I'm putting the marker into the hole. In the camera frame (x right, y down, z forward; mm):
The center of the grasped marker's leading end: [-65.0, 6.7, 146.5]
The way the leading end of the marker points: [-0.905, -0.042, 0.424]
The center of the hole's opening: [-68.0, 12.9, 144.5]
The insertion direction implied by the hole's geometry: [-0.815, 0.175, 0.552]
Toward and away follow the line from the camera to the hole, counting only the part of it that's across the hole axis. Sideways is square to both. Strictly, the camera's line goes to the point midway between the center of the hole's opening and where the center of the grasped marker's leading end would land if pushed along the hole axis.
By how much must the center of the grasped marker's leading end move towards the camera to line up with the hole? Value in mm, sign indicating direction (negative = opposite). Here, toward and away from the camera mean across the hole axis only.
4.3
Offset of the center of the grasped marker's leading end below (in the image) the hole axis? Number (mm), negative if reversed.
-5.2
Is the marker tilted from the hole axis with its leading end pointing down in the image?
No
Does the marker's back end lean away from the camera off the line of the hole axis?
Yes
